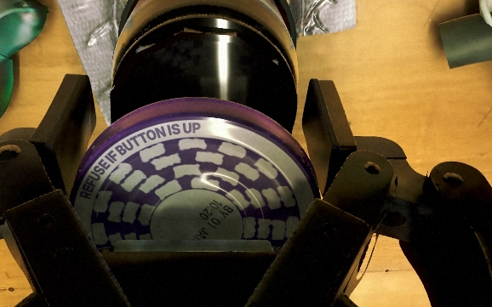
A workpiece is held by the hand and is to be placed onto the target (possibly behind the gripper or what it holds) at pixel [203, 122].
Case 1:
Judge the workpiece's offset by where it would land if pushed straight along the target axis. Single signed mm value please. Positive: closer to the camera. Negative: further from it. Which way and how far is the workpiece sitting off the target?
-11.8
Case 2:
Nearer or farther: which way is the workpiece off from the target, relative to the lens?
Farther
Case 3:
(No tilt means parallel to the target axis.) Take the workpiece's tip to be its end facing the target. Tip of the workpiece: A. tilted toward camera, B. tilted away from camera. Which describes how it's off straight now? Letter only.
B
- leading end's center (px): (197, 210)
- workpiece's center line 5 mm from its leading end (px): (197, 221)
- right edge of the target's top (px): (294, 127)
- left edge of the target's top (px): (108, 117)
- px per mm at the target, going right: 3.1
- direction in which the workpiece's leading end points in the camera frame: [-0.03, -0.43, 0.90]
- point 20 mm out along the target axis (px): (201, 155)
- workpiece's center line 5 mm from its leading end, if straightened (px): (197, 222)
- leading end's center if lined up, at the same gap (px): (200, 175)
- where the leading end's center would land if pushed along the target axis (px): (200, 153)
